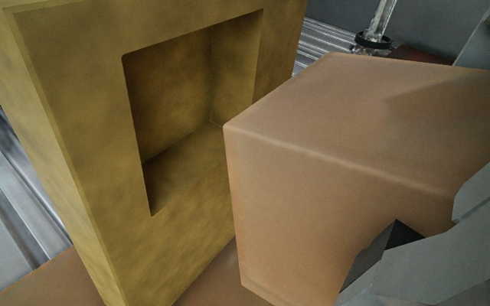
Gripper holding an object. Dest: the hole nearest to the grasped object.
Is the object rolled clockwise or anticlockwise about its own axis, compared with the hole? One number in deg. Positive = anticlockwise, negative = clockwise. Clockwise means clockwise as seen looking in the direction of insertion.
-0.4
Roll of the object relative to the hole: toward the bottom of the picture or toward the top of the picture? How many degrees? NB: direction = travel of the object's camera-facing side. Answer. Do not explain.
0.4 deg up
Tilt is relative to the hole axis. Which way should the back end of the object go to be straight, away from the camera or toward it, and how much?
Away from the camera, 7.0 degrees.
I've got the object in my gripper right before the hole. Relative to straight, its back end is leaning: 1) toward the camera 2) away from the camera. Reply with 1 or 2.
1
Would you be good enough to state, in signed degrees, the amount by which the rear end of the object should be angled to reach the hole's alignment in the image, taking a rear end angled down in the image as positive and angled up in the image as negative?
+8.7°
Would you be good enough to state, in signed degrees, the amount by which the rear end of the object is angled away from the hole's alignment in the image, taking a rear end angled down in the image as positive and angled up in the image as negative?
-8.7°
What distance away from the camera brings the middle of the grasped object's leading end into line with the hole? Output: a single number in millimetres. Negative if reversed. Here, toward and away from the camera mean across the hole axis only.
-2.2
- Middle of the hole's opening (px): [207, 113]
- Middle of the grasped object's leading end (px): [285, 165]
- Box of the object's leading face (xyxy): [220, 50, 328, 285]
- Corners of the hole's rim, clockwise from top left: [120, 55], [263, 8], [247, 140], [151, 217]
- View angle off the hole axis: 57.1 deg
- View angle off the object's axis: 68.0 deg
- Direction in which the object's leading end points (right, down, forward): [-0.82, -0.28, 0.50]
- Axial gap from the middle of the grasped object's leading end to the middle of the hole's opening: 34.8 mm
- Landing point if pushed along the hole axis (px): [206, 122]
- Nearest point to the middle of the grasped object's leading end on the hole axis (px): [288, 155]
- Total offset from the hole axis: 3.9 mm
